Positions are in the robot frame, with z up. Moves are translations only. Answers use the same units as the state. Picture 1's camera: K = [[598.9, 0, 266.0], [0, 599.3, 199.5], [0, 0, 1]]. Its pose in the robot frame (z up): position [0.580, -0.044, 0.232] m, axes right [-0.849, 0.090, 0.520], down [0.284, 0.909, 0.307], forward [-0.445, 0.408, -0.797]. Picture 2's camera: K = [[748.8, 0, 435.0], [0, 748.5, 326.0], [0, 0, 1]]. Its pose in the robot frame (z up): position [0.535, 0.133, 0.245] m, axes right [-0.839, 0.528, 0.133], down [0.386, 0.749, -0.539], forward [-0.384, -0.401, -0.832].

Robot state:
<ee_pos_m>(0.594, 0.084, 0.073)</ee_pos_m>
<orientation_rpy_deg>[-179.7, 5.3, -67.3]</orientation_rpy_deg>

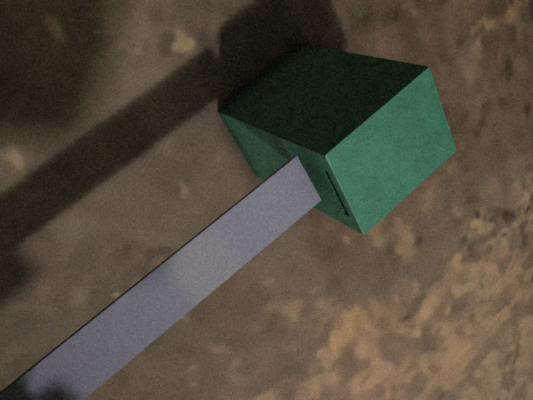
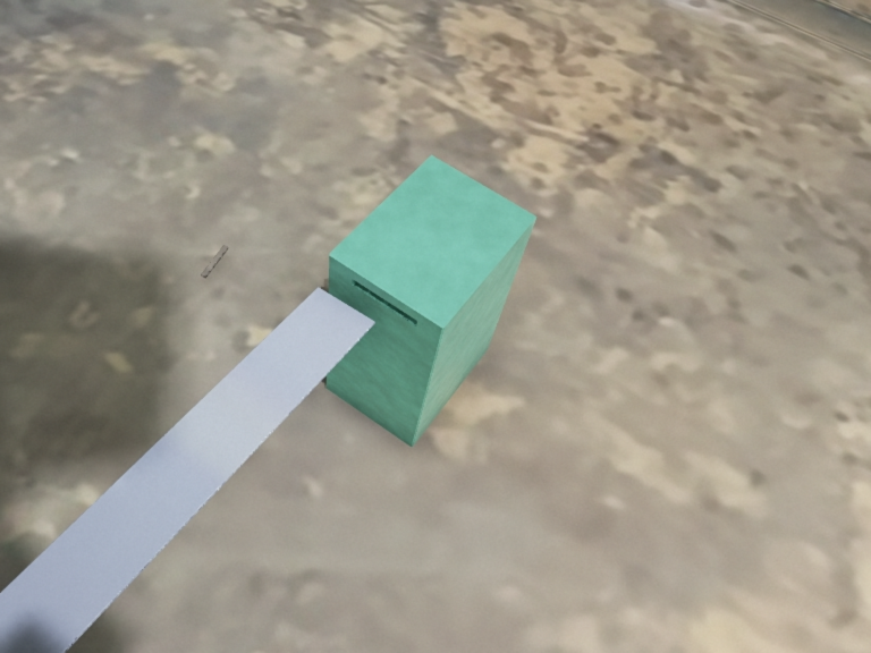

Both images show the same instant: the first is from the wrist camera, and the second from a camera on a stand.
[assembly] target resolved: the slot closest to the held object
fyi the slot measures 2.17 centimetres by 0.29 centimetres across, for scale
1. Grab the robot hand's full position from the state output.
(0.594, 0.084, 0.073)
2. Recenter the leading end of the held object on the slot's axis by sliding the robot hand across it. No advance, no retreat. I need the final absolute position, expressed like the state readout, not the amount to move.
(0.590, 0.092, 0.078)
